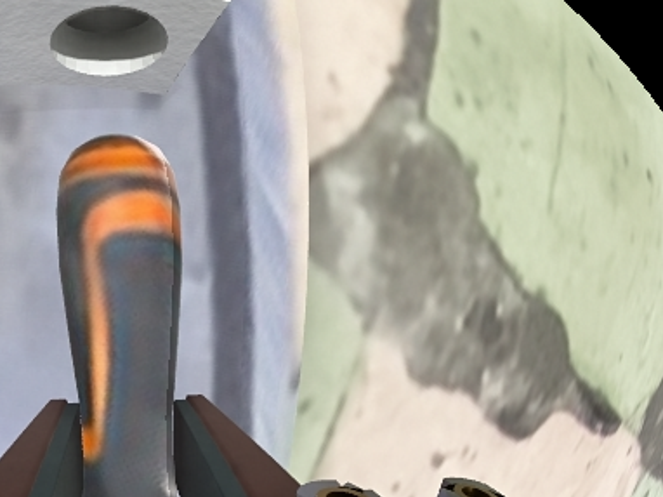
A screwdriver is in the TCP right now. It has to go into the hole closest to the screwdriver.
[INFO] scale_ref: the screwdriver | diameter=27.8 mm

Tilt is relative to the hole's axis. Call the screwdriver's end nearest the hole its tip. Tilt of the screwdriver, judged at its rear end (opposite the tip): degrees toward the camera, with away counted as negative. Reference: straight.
-6°
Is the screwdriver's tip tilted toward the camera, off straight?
Yes.
